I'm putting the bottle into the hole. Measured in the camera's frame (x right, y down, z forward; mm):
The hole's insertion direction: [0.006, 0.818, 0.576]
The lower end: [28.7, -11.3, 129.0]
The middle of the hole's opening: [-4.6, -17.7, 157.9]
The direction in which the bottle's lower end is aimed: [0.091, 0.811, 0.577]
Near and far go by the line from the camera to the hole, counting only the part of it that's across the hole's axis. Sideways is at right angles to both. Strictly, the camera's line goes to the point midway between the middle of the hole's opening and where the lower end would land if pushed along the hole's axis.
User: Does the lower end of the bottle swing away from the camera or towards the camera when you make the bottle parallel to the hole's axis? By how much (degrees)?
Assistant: Towards, 1°
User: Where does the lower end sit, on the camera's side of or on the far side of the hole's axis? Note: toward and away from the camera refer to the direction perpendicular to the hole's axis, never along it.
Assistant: Camera's side
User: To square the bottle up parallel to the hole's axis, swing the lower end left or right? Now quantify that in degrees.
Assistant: Left, 5°
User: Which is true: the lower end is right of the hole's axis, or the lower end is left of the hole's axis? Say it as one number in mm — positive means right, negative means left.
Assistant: 36
